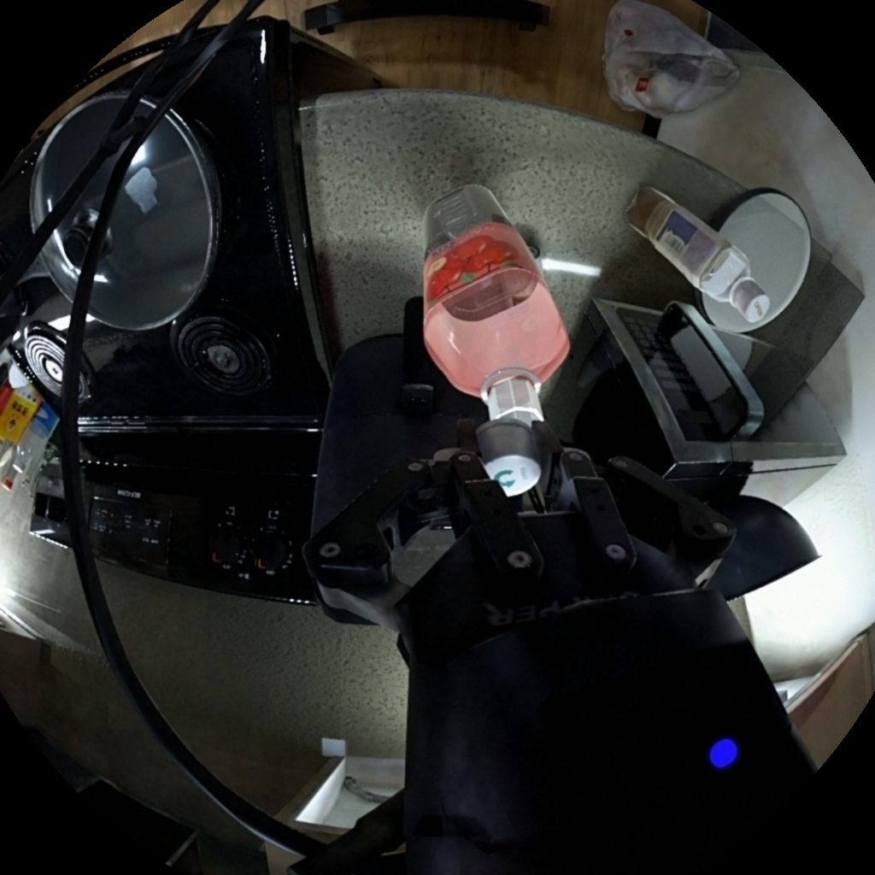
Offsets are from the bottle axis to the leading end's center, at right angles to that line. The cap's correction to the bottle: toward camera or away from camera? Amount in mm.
Toward camera, 3.2 mm.
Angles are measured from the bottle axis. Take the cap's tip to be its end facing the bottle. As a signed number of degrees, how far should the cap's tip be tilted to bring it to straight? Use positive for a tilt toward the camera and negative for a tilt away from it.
+9°
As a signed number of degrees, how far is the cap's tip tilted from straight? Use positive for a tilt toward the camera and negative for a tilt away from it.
-9°
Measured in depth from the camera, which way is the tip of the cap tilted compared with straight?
Away from the camera
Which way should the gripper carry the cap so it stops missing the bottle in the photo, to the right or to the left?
It should carry it to the right.
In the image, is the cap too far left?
Yes
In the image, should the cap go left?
No
